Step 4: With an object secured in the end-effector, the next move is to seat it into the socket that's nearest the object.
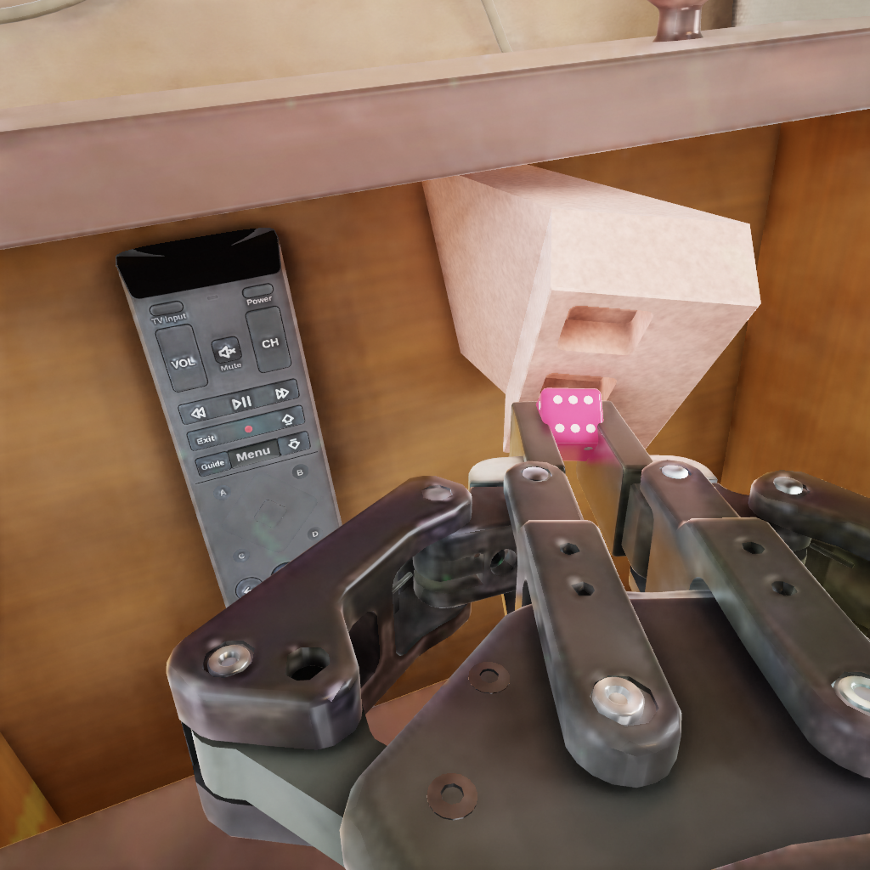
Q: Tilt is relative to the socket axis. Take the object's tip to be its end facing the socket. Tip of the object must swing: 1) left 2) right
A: 2
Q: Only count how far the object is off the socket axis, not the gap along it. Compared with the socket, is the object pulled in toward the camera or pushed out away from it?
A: Pulled in
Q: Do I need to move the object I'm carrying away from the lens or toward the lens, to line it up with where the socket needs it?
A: I need to move it away from the lens.
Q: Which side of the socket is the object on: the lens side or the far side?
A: the lens side
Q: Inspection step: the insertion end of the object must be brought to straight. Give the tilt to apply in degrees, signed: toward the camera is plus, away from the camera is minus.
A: -4°
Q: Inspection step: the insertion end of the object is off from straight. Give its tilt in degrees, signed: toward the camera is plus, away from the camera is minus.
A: 4°
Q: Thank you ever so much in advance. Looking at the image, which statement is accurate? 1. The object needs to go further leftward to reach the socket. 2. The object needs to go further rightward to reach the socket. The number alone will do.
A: 2
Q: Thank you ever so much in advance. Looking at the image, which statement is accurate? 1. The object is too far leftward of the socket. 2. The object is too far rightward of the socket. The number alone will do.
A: 1
